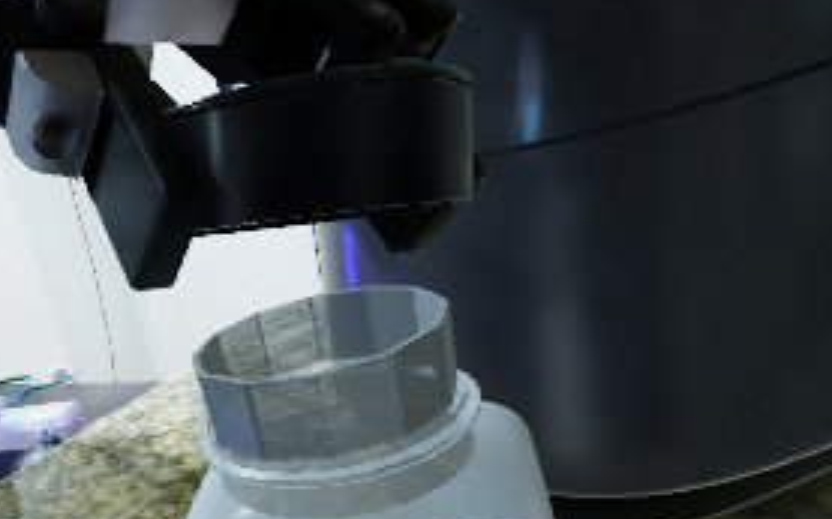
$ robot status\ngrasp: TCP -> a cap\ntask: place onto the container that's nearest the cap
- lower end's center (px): (301,222)
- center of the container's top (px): (311,329)
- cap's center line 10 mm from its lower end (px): (299,164)
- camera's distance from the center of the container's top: 14.3 cm
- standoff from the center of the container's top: 21.1 mm
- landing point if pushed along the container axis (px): (322,330)
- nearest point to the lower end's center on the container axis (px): (290,223)
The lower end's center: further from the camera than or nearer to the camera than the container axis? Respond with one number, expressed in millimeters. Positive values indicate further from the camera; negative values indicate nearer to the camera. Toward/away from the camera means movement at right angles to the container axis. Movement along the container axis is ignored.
-2.4
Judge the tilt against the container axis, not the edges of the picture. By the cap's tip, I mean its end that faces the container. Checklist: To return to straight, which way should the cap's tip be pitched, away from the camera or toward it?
The tip should be pitched 11° away from the camera.
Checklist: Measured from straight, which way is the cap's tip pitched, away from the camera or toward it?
The tip is pitched 11° toward the camera.
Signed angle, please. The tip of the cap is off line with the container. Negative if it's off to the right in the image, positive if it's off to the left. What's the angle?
9°
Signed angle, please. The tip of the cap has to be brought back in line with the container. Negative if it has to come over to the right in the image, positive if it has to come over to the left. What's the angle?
-9°
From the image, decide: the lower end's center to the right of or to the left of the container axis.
right
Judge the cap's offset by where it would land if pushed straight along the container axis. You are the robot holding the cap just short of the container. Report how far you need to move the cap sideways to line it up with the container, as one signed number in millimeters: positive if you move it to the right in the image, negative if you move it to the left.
-2.0 mm
